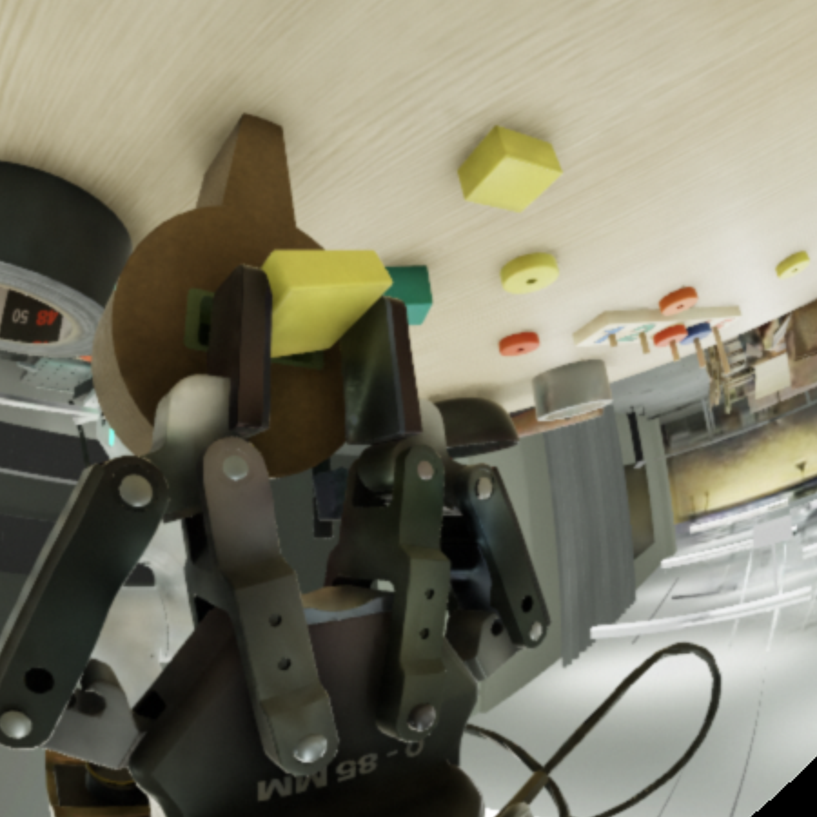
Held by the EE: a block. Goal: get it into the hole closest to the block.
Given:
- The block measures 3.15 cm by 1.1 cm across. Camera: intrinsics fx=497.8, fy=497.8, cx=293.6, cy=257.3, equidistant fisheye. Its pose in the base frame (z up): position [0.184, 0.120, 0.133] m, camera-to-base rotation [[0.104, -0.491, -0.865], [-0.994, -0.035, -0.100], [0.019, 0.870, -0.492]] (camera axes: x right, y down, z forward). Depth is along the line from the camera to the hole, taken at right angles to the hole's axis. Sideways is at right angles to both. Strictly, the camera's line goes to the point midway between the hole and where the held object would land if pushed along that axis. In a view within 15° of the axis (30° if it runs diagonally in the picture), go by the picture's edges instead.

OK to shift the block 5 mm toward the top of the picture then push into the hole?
No. Swing the block's back end 11 degrees toward the bottom of the picture and 8 degrees toward the viewer, pivoting on its leading end. Twist it 17 degrees clockwise, as seen from its back end. Then make that move, and slide it straight in.

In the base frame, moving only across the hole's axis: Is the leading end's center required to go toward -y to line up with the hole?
No

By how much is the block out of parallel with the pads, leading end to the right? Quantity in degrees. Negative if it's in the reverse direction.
0

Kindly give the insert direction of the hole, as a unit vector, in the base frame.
[-0.92, 0.39, 0.00]

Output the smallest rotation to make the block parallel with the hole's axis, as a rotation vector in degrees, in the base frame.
[-5, -12, -1]

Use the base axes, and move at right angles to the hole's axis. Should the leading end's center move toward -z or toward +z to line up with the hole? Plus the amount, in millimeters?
4 mm -z

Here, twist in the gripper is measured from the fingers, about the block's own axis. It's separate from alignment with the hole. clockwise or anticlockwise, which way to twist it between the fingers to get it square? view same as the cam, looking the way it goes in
clockwise

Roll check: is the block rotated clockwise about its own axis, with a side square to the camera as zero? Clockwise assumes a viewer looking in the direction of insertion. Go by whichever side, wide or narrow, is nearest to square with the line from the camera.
Yes

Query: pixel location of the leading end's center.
(277, 339)

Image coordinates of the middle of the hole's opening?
(258, 330)

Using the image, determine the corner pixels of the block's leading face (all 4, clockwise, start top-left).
(219, 327), (314, 317), (330, 349), (233, 364)

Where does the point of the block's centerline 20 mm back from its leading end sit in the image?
(313, 296)

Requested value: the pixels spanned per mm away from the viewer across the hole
3.0

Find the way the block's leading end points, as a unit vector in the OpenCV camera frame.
[-0.46, 0.63, 0.63]

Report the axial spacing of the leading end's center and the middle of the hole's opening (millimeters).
5

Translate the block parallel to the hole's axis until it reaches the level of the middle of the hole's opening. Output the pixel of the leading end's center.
(269, 344)

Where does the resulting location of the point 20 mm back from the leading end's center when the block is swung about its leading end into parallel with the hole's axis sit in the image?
(315, 313)

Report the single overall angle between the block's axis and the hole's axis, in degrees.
13
